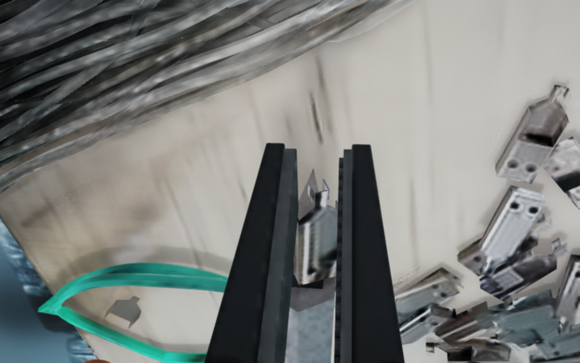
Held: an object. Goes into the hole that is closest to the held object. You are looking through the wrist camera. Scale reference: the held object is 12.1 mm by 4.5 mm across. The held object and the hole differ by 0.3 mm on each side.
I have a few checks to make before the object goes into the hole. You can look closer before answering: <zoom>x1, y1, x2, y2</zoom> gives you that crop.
<zoom>220, 150, 380, 310</zoom>
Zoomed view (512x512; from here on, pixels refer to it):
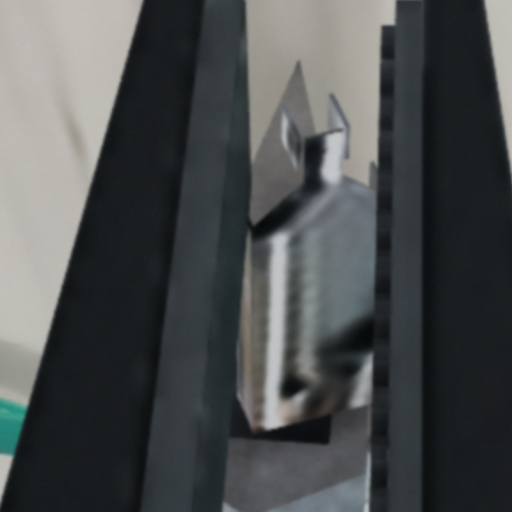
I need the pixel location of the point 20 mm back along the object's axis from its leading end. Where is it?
[312, 246]
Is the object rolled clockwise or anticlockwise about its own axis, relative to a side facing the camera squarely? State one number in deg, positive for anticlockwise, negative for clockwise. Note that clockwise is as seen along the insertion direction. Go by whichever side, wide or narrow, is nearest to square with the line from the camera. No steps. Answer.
20
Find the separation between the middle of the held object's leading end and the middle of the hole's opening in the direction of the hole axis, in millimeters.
2.8
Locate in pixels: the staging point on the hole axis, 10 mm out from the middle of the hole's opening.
[261, 345]
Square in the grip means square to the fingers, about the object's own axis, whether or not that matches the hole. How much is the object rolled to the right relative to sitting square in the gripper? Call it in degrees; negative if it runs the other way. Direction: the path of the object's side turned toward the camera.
21
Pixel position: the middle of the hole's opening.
[261, 416]
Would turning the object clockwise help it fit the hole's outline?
Yes.
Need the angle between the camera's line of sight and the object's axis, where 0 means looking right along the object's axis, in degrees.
39
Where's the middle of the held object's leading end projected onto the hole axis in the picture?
[261, 397]
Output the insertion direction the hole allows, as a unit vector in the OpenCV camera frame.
[0.01, 0.73, 0.69]
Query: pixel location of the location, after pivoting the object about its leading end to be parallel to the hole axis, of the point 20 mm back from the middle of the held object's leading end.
[313, 247]
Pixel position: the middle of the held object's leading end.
[309, 398]
